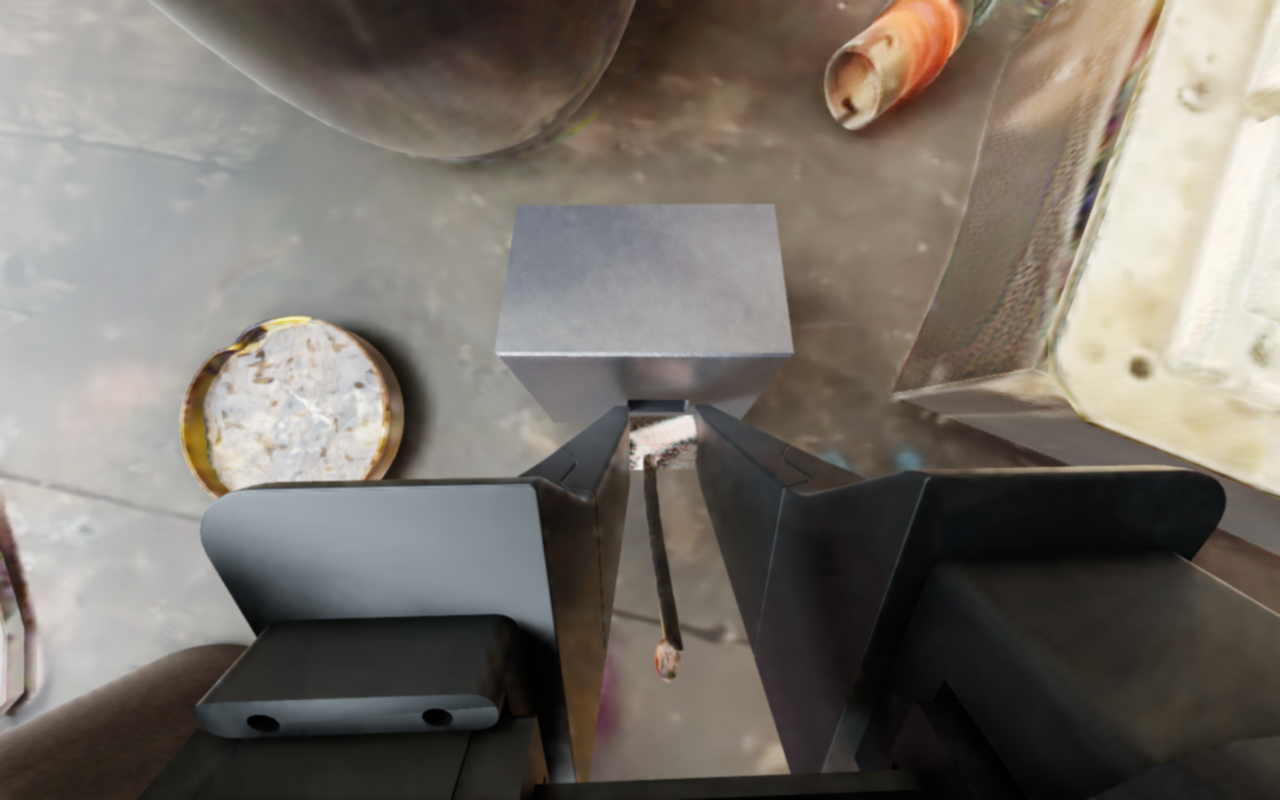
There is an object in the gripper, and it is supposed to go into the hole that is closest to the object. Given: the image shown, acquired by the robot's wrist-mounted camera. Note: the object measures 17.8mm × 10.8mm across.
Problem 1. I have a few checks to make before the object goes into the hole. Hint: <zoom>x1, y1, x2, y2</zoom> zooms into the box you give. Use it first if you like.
<zoom>460, 270, 860, 670</zoom>
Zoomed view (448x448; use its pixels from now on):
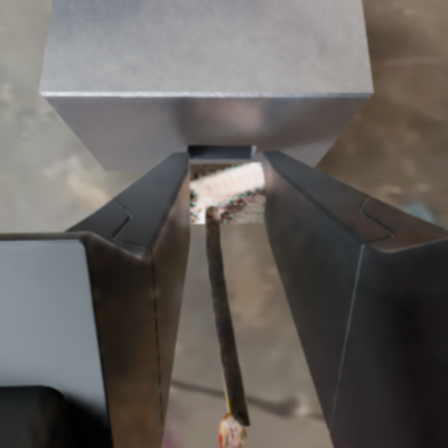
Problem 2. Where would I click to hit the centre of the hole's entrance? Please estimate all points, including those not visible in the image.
(220, 152)
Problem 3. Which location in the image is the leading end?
(226, 177)
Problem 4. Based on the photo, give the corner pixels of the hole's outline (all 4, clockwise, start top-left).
(185, 145), (256, 145), (252, 159), (187, 158)
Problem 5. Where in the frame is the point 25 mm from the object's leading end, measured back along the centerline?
(228, 267)
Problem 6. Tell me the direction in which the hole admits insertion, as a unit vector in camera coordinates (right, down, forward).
[0.01, -0.94, 0.33]
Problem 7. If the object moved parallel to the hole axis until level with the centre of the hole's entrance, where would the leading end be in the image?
(226, 144)
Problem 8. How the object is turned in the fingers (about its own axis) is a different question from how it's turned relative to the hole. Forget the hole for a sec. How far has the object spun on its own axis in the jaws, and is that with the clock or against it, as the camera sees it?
3 degrees against the clock
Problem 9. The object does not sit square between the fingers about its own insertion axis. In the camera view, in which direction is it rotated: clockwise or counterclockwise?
Counterclockwise
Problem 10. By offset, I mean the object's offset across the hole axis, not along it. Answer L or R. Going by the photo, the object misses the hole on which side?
R
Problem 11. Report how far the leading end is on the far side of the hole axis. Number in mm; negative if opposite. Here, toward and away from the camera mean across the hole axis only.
-6
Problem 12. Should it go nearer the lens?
No
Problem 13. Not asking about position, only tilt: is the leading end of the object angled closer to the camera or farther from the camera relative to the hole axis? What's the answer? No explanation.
Farther
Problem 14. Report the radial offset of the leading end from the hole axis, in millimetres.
7
